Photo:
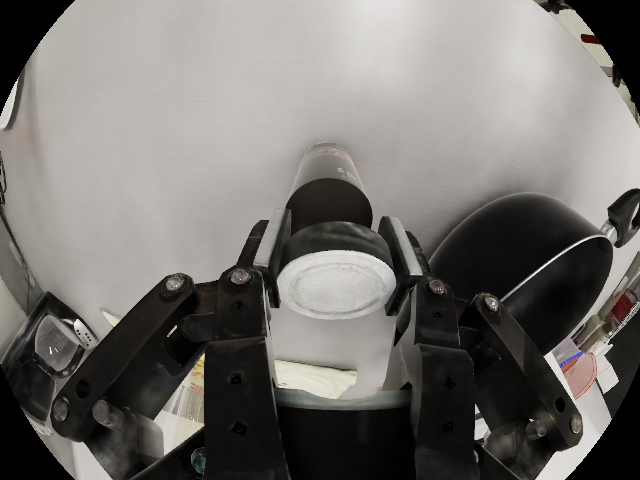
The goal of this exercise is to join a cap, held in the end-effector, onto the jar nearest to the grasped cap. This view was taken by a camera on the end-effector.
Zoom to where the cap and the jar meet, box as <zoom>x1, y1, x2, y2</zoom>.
<zoom>210, 140, 440, 370</zoom>
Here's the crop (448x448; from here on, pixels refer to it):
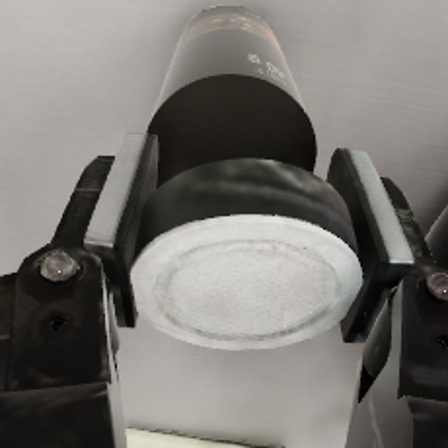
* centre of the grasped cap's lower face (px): (244, 241)
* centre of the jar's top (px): (230, 157)
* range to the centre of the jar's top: 10.6 cm
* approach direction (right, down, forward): [0.02, -0.55, 0.83]
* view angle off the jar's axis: 28.7°
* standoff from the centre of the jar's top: 26.3 mm
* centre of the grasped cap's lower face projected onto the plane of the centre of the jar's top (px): (240, 169)
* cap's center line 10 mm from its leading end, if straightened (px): (246, 277)

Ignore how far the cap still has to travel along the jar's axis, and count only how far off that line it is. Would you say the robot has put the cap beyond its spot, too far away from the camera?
Yes

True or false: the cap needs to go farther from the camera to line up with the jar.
False

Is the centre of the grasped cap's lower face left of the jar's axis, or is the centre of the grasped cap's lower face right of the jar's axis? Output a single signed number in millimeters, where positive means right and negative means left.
2.2

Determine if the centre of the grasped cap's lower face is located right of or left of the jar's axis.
right

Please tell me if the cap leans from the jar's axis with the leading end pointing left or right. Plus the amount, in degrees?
0.8° right

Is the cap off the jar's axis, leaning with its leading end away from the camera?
no

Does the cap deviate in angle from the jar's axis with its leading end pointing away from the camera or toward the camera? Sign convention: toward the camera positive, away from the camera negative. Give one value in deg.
11.4
